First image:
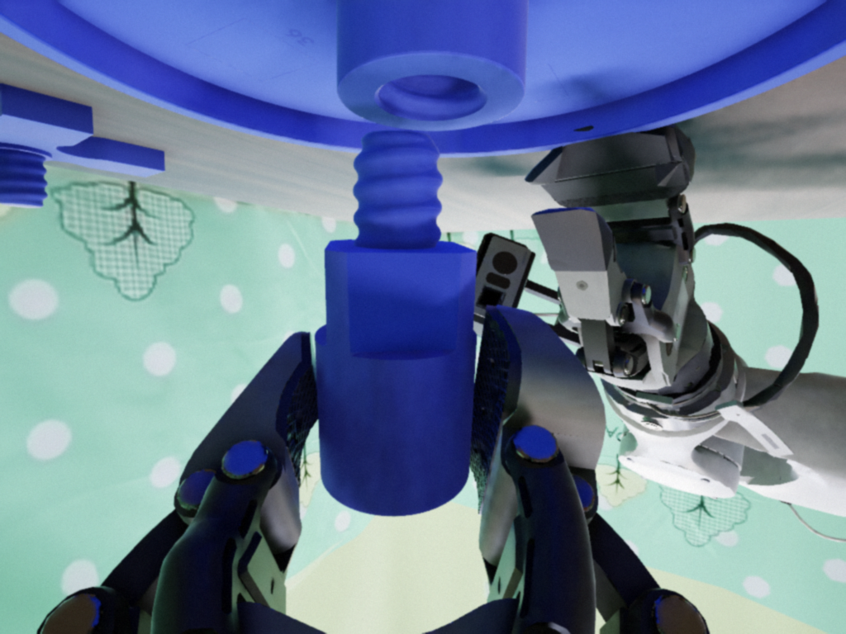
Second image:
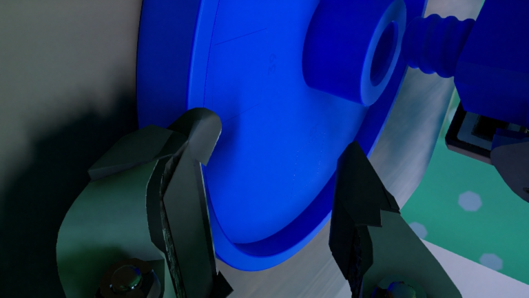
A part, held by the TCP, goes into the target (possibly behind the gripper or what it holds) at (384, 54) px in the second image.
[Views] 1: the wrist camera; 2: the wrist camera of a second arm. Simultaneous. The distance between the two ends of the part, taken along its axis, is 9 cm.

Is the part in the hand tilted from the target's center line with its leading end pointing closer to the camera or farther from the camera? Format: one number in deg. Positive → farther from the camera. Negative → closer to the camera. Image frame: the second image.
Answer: 9
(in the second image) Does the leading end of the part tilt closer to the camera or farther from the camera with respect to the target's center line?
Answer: Farther
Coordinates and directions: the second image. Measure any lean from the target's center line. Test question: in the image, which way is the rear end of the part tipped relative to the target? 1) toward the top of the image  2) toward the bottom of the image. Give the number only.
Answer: 1
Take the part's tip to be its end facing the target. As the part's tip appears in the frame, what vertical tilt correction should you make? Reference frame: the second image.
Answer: Tip tilted up
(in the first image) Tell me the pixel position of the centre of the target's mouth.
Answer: [431, 101]
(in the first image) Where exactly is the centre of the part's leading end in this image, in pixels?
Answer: [398, 136]
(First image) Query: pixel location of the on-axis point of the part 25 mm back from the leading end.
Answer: [397, 240]
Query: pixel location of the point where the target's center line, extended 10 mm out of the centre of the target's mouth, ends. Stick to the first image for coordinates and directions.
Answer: [430, 144]
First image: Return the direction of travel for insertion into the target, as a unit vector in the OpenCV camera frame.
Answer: [0.02, -1.00, -0.10]
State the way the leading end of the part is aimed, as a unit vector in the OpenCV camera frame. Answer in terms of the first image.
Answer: [0.02, -0.97, -0.25]
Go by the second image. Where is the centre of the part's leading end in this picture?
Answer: [410, 39]
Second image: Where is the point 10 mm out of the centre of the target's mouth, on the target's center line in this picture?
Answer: [408, 61]
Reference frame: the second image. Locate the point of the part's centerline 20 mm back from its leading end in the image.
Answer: [461, 49]
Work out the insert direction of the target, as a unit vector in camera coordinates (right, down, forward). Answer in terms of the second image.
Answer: [-0.83, -0.34, 0.45]
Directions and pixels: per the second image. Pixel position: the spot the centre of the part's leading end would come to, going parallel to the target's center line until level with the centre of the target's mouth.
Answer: [391, 34]
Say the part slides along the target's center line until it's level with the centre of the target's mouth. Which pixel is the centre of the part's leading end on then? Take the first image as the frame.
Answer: [398, 102]
